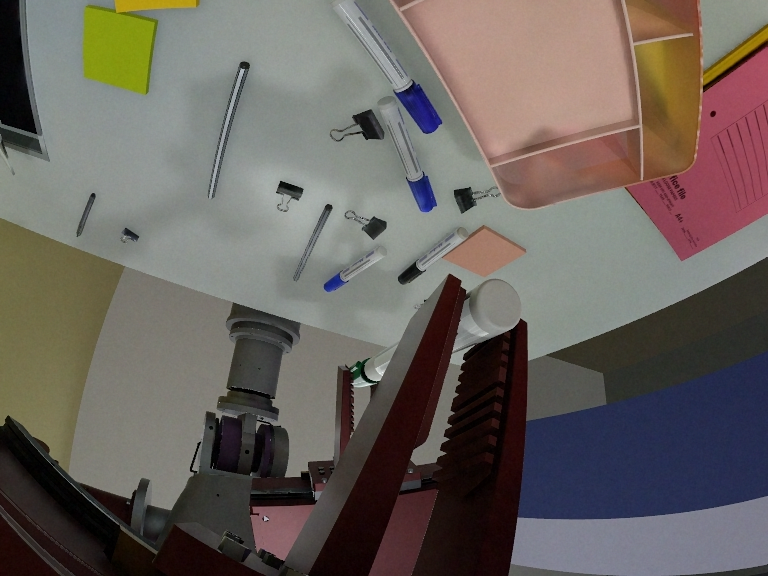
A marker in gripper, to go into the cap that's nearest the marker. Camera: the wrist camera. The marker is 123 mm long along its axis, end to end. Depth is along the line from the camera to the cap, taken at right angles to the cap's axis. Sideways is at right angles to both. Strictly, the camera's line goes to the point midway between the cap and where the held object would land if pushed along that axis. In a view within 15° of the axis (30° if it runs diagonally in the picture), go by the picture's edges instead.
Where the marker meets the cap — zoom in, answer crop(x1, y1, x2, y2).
crop(330, 320, 430, 420)
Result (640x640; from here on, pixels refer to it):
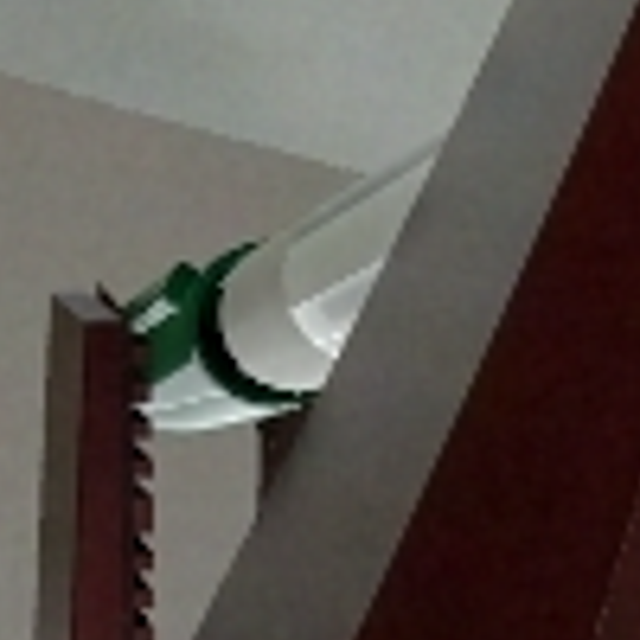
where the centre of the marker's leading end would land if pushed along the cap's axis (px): [257, 336]
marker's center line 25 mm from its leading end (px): [372, 277]
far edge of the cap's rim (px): [337, 287]
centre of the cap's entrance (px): [273, 323]
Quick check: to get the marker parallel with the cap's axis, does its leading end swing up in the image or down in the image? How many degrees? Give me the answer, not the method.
down, 1 deg
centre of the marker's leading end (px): [293, 316]
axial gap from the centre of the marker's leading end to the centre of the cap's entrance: 13.2 mm
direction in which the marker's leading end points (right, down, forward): [-0.27, 0.34, 0.90]
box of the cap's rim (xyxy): [197, 248, 347, 399]
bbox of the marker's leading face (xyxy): [217, 241, 366, 392]
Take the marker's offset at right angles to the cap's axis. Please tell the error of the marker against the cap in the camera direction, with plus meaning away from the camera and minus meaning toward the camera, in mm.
-2.0 mm
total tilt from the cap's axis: 1 deg
